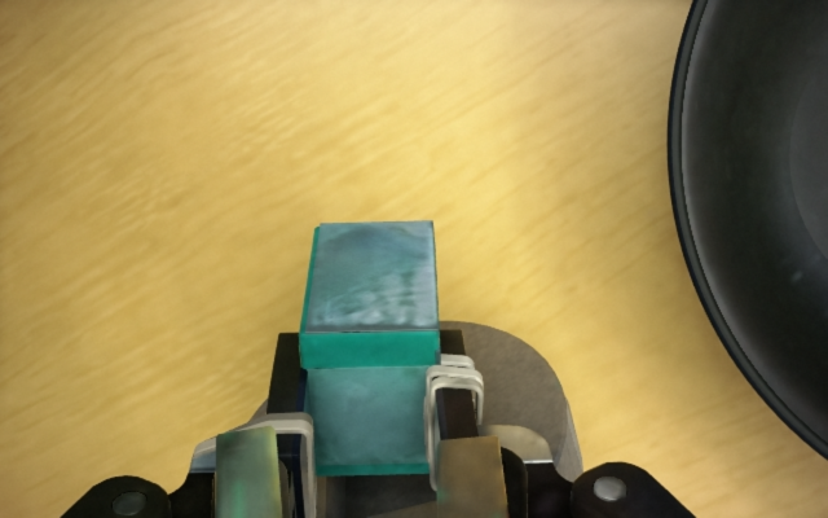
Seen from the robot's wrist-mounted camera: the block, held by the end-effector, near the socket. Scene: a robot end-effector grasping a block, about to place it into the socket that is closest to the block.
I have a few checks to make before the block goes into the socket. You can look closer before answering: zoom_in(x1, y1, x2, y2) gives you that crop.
zoom_in(160, 108, 570, 518)
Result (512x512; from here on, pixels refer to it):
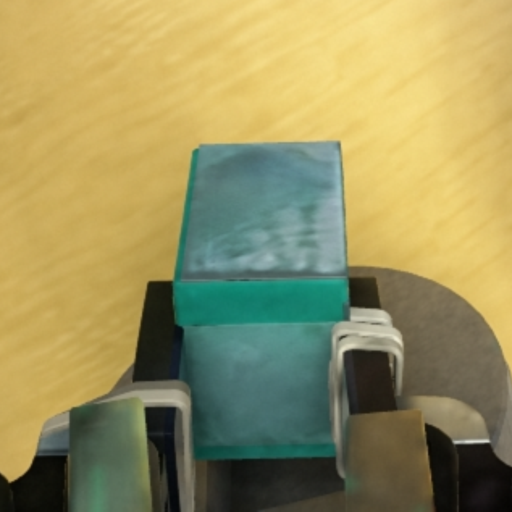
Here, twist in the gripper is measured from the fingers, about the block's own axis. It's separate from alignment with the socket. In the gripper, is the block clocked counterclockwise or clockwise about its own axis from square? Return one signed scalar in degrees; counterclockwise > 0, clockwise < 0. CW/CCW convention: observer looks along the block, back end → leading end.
-1
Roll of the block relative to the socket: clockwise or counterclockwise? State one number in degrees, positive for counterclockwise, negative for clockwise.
-2
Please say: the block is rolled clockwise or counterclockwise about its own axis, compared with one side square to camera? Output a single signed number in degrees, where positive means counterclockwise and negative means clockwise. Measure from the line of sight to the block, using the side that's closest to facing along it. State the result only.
-3
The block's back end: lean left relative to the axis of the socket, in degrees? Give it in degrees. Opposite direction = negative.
-15
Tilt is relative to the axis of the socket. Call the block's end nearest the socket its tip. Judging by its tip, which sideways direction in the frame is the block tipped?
Left
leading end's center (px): (274, 380)
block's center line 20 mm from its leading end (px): (268, 290)
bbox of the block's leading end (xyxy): [191, 308, 352, 464]
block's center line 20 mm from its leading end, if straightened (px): (238, 297)
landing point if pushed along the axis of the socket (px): (287, 410)
